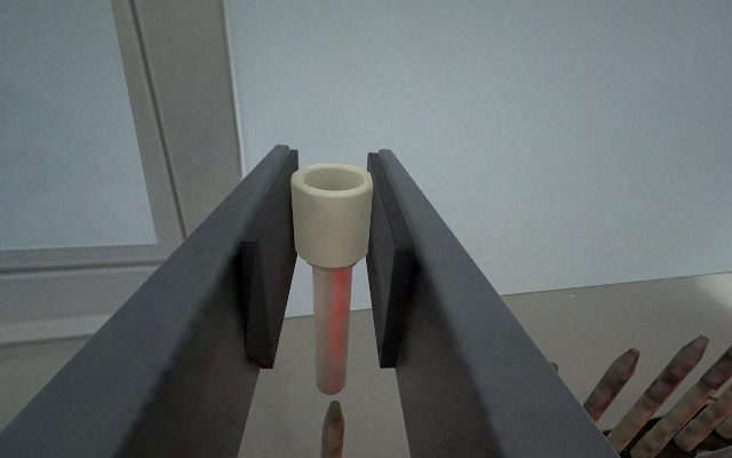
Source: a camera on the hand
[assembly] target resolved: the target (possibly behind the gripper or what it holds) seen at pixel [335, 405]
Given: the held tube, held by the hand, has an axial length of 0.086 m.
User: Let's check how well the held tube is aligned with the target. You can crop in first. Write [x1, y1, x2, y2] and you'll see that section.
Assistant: [270, 310, 390, 430]
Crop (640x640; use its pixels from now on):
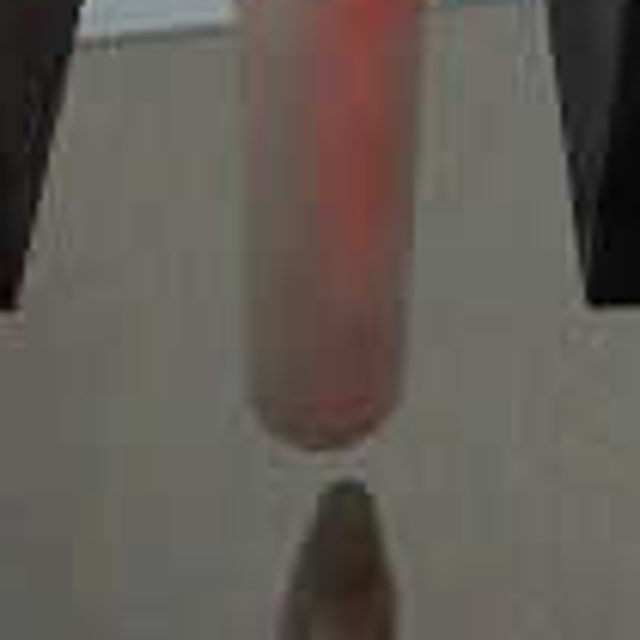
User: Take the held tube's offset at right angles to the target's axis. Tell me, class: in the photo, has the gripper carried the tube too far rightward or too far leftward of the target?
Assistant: It has carried it too far leftward.
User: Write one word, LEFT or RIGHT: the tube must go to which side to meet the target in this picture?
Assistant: RIGHT
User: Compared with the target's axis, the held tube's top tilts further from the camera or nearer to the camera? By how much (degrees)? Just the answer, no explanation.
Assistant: Nearer, 3°
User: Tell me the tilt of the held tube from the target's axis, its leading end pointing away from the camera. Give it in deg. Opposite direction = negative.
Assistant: 3
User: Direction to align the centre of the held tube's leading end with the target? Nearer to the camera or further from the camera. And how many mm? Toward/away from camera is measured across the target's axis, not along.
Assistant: Nearer, 9 mm
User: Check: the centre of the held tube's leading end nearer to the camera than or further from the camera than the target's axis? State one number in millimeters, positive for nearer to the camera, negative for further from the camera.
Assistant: -9
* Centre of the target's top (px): [346, 505]
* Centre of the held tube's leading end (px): [326, 372]
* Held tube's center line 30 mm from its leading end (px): [329, 100]
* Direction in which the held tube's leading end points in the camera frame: [-0.07, 0.85, 0.52]
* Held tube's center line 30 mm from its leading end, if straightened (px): [343, 80]
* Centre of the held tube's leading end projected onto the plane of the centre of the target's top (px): [325, 387]
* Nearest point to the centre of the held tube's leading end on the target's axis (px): [347, 490]
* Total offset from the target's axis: 9 mm
